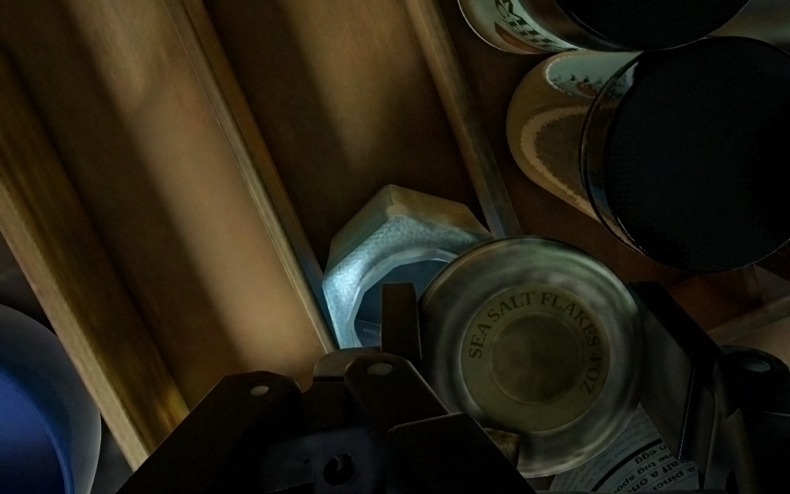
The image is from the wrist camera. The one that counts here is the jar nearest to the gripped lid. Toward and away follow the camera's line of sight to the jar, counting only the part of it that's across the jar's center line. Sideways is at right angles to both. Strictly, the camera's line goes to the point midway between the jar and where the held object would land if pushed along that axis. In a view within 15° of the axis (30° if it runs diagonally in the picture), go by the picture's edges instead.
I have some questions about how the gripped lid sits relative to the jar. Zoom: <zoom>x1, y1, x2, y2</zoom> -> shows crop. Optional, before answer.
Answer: <zoom>280, 54, 720, 494</zoom>
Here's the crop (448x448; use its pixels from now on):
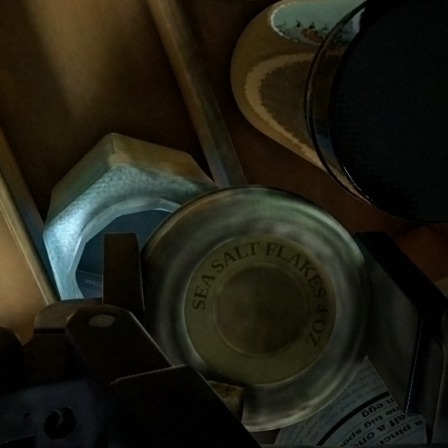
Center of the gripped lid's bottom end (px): [247, 305]
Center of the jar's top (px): [152, 286]
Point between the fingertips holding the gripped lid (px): [237, 269]
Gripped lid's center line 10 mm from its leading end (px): [258, 316]
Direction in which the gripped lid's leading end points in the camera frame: [-0.04, -0.08, 1.00]
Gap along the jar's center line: 31.9 mm
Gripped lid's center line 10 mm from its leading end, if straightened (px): [259, 324]
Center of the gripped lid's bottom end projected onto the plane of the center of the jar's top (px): [218, 258]
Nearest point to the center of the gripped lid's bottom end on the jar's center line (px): [169, 338]
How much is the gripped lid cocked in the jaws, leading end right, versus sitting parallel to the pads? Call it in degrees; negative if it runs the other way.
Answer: -1
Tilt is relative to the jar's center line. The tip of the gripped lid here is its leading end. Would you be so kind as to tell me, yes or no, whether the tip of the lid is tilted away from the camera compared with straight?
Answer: Yes
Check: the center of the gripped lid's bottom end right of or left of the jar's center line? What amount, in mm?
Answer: Right, 17.6 mm
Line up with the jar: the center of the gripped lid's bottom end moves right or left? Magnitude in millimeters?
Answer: Left, 17.6 mm
